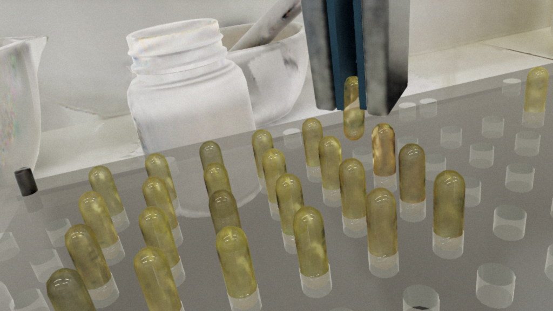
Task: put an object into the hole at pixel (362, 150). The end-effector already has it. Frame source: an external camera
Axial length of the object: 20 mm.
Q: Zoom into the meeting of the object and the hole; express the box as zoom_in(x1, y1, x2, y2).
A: zoom_in(280, 20, 440, 180)
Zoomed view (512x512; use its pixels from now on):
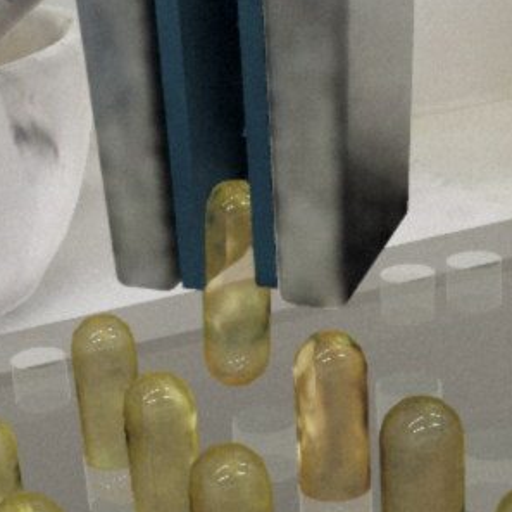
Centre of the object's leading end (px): (236, 384)
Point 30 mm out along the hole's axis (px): (243, 116)
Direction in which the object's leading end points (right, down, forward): [0.09, 0.90, 0.44]
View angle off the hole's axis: 64.4°
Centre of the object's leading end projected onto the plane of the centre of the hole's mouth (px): (241, 443)
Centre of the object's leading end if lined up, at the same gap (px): (260, 361)
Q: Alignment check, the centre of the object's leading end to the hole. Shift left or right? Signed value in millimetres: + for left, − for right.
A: -2.4
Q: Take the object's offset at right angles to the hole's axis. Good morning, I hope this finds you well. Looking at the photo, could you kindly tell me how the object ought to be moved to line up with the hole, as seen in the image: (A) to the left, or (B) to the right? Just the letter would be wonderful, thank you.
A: B
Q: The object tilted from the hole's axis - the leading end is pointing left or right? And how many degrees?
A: 3.6° left
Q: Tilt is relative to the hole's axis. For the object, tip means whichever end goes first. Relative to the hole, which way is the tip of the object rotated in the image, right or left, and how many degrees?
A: Left, 3.6 degrees
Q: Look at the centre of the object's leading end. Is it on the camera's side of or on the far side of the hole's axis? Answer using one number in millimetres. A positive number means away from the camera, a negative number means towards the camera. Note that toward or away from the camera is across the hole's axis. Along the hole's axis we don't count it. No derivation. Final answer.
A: -4.9
